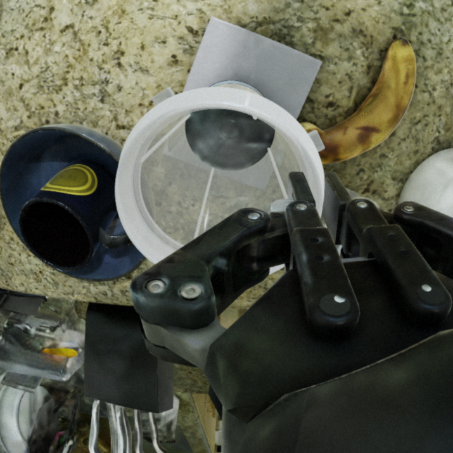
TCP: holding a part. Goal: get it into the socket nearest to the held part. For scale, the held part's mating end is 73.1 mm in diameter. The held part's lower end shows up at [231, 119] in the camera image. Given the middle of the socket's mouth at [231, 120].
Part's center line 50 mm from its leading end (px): [228, 135]
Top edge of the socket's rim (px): [230, 80]
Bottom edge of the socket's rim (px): [232, 157]
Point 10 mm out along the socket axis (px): [230, 122]
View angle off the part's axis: 15°
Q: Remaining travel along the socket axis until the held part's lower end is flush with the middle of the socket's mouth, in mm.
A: Unclear when looking along the axis: about 0 to 22 mm. A look from the side would settle it.
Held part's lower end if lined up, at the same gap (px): [230, 124]
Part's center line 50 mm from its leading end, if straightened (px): [229, 134]
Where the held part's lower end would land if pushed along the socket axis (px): [232, 115]
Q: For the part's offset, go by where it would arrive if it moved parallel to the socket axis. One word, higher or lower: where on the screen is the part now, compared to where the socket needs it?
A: higher
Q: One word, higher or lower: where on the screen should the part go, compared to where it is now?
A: lower
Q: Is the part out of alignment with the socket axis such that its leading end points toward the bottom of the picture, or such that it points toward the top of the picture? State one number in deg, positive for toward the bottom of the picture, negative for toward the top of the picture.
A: -1
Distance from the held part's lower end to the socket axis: 4.8 mm
